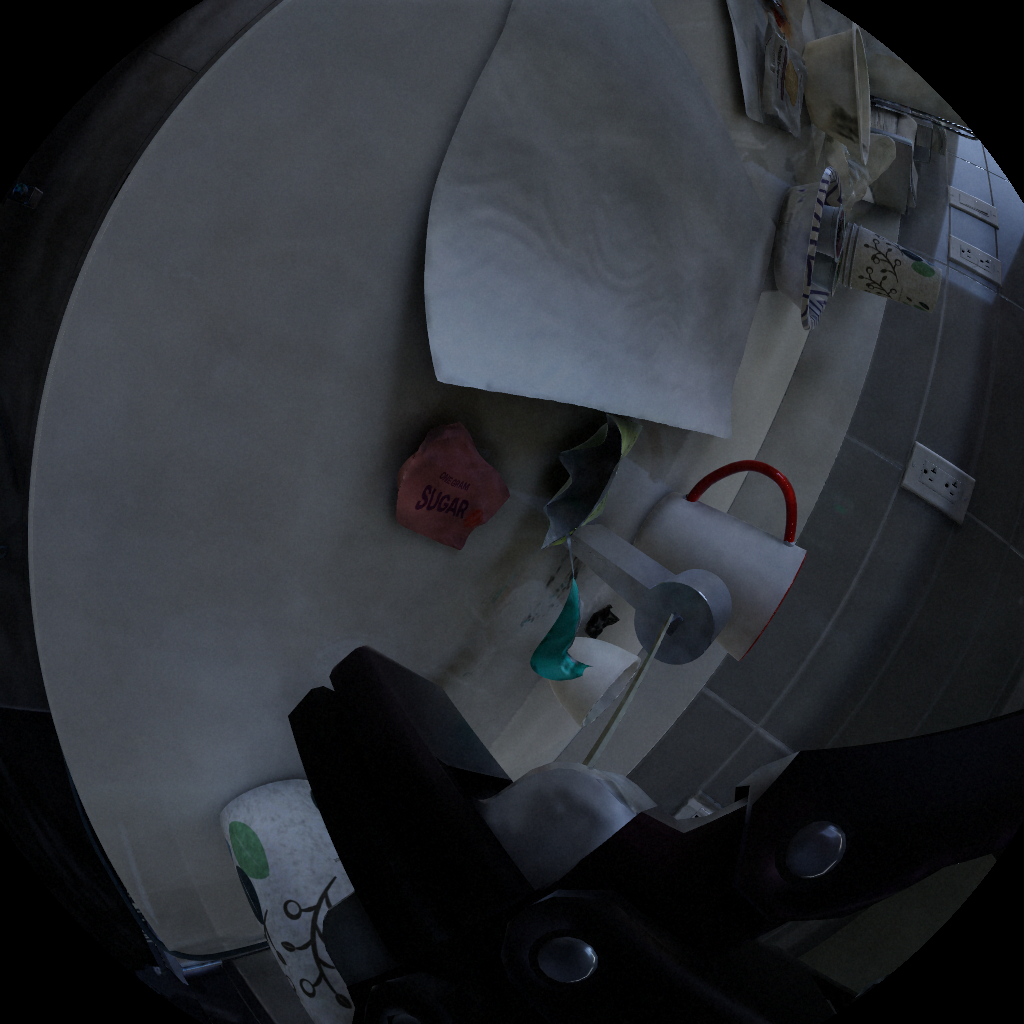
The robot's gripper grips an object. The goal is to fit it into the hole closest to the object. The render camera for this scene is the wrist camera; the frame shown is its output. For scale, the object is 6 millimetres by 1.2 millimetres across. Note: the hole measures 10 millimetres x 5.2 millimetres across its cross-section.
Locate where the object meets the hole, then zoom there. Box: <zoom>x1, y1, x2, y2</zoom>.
<zoom>610, 570, 710, 670</zoom>
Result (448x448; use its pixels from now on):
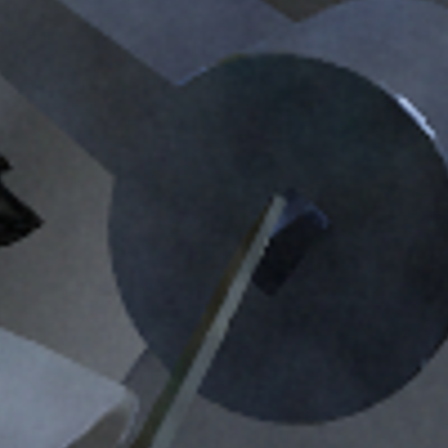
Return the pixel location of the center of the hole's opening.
(280, 243)
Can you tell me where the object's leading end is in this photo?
(265, 217)
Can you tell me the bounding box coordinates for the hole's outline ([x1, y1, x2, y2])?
[231, 185, 331, 299]
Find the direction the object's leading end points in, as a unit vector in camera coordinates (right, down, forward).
[0.48, -0.03, 0.87]
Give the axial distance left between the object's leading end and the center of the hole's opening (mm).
1.6 mm
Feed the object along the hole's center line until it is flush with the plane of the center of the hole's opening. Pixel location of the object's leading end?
(271, 213)
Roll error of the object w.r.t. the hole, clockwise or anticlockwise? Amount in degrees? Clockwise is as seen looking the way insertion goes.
Clockwise, 0.5°
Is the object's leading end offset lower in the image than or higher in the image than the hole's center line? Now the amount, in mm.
Higher, 2.8 mm
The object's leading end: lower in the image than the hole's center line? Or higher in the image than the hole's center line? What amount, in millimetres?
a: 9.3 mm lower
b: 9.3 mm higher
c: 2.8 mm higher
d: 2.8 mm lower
c
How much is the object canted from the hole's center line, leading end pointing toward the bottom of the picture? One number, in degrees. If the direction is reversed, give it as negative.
-1.0
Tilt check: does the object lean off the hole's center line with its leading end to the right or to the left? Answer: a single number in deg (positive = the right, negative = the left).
-11.9
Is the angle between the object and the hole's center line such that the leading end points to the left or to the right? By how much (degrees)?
Left, 11.9°
